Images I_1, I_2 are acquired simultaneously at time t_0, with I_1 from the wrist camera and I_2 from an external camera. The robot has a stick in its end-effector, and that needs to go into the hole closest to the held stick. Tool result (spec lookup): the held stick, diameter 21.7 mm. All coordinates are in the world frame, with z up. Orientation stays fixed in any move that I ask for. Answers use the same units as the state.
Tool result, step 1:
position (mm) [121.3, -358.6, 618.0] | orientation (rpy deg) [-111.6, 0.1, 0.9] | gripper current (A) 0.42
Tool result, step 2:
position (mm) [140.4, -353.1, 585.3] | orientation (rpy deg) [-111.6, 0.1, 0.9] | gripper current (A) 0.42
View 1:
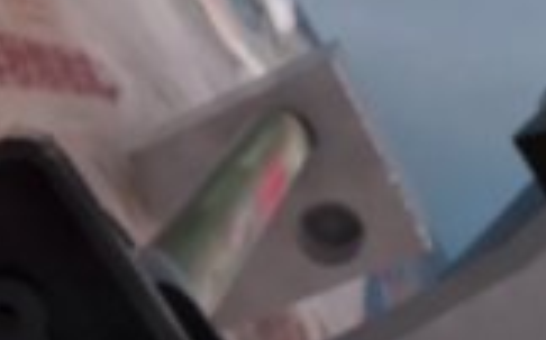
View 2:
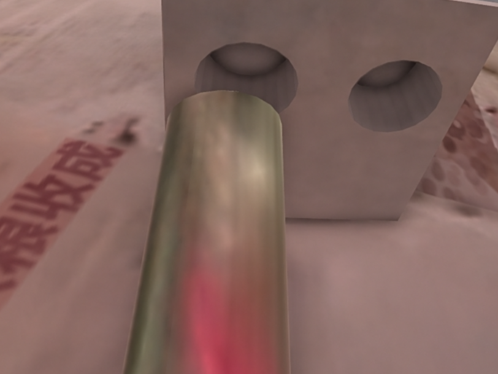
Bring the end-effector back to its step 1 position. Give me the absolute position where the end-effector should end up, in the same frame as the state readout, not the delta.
[121.3, -358.6, 618.0]
